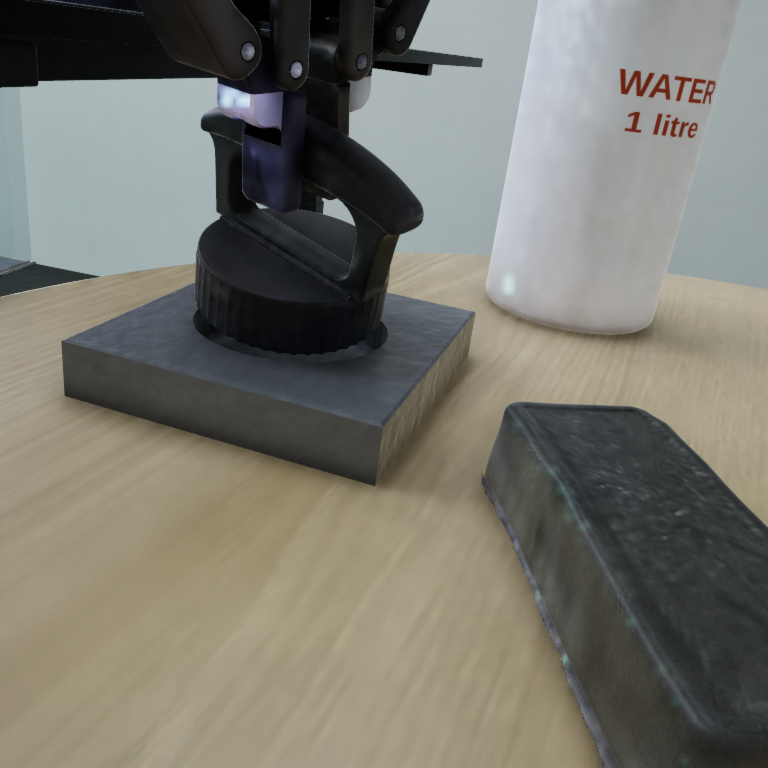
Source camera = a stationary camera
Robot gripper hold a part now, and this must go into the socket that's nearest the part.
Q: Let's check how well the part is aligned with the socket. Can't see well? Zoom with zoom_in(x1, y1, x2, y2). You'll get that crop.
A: zoom_in(100, 40, 540, 480)
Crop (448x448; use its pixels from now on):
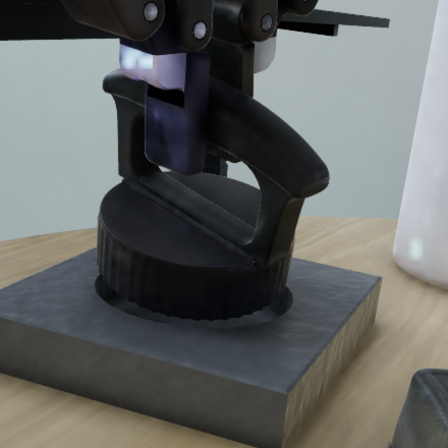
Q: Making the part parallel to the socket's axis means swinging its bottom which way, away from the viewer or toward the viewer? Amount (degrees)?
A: Toward, 13°
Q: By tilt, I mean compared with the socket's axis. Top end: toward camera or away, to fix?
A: away
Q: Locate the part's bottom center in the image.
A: (193,265)
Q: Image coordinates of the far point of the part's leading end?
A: (197,219)
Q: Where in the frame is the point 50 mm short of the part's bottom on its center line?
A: (207,135)
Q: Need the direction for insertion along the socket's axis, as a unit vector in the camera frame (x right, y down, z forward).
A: [-0.12, 0.90, 0.41]
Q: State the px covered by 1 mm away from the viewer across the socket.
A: 0.9
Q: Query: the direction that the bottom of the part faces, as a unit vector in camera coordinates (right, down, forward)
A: [-0.16, 0.78, 0.61]
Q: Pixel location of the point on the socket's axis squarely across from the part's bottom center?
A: (197,265)
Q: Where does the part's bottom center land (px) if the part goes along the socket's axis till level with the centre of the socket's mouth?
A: (191,289)
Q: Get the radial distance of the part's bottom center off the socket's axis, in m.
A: 0.0017 m
